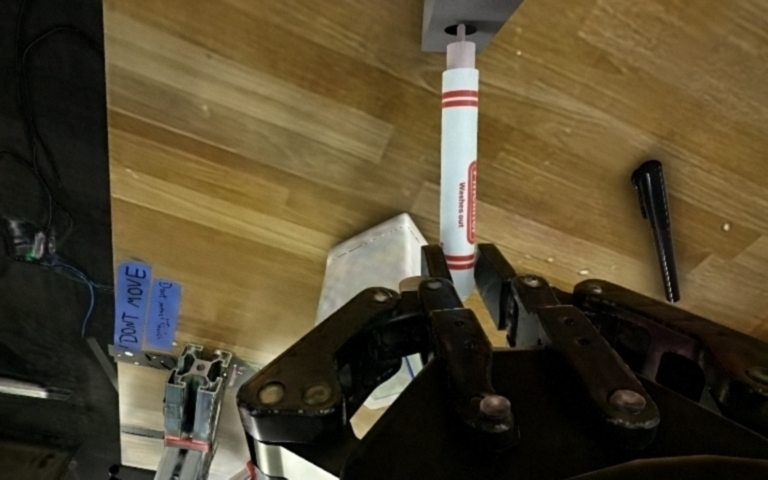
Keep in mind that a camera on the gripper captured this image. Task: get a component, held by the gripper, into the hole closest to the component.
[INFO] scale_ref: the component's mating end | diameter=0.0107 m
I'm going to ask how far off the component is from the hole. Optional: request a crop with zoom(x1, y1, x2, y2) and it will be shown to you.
zoom(400, 0, 530, 130)
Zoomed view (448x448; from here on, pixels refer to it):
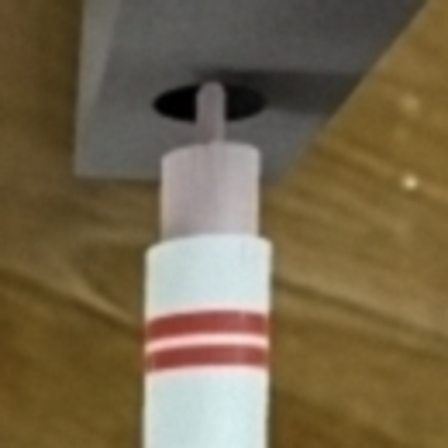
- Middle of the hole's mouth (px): (209, 104)
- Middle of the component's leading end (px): (211, 82)
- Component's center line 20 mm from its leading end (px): (207, 272)
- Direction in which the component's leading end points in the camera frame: [-0.02, -0.98, -0.20]
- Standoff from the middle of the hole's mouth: 0.0 mm
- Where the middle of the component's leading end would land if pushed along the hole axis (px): (211, 82)
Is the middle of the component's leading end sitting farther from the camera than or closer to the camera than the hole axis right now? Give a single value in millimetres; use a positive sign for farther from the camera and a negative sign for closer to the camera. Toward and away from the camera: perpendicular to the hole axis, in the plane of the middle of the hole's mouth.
-7.3
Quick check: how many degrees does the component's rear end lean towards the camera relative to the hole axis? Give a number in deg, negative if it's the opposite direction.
-1
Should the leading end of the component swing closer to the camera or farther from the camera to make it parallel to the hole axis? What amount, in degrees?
1 degree farther
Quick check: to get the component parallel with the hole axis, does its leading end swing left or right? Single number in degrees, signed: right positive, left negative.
4
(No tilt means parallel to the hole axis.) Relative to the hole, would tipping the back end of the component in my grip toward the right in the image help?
No
